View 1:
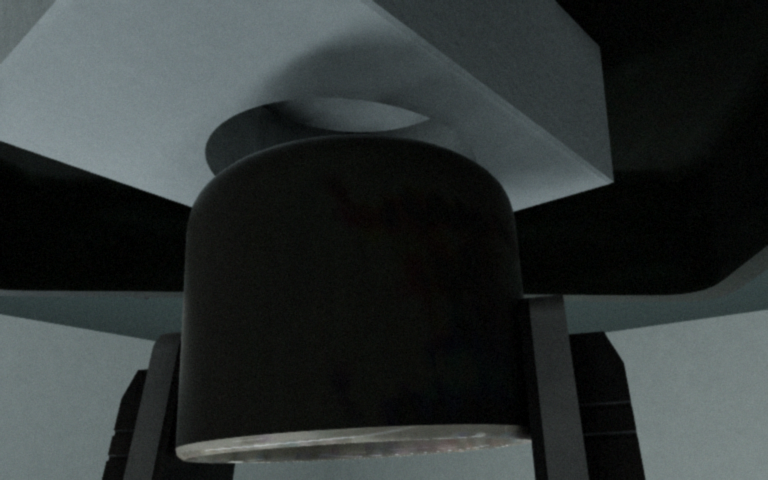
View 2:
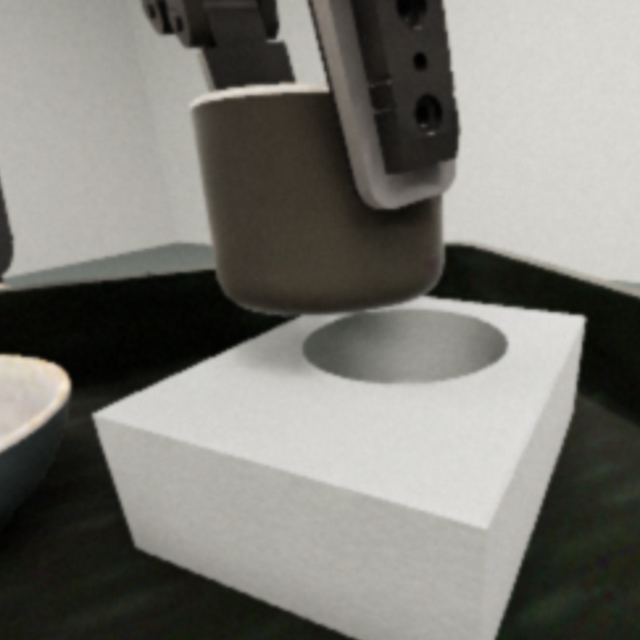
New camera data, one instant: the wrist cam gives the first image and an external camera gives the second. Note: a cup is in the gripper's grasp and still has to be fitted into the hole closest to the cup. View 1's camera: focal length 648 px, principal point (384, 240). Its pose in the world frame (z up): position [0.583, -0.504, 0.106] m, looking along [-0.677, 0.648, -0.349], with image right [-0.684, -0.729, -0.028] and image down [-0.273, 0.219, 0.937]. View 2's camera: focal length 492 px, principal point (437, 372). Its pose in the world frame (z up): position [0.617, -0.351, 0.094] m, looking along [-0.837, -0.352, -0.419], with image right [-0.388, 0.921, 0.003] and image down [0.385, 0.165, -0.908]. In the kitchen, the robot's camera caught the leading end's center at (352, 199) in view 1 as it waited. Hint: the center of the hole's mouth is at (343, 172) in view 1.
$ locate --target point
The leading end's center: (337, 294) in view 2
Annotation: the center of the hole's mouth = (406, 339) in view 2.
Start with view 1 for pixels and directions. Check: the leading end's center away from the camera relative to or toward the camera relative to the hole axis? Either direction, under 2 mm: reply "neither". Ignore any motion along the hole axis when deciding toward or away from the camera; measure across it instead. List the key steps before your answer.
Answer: View 1: leading end at (352, 199), hole at (343, 172)
View 2: leading end at (337, 294), hole at (406, 339)
Let g be the gap along the axis, d the offset away from view 1's camera, and s the offset to the right in view 1
s ≈ 2.1 mm
In view 1 it looks 4.8 mm out along the axis: 0.9 g + 0.44 d = 4.8
In view 2 it looks -18.0 mm across the axis (right is positive): 0.96 d - 0.27 s = -18.0
Solving: g = 14.2 mm, d = -18.2 mm
=> toward

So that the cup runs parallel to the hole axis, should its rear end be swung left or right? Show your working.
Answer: Leading end at (352, 199)
30 mm back along its center line: (359, 362)
If it were straight, that would be at (344, 363)
The difference has a component of 14.7 px right
At about 5.99 px/mm, that's 14.7 / 5.99 = 2.5 mm
Its rear end leans asin(2.5 / 30) = 5° that way, so its leading end points left
=> left
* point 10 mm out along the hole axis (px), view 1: (340, 214)
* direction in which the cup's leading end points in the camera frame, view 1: [-0.05, -0.94, 0.35]
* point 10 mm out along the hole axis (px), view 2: (405, 305)
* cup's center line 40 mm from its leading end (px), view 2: (320, 127)
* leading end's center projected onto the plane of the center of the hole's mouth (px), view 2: (341, 344)
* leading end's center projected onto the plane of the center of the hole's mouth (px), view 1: (355, 130)
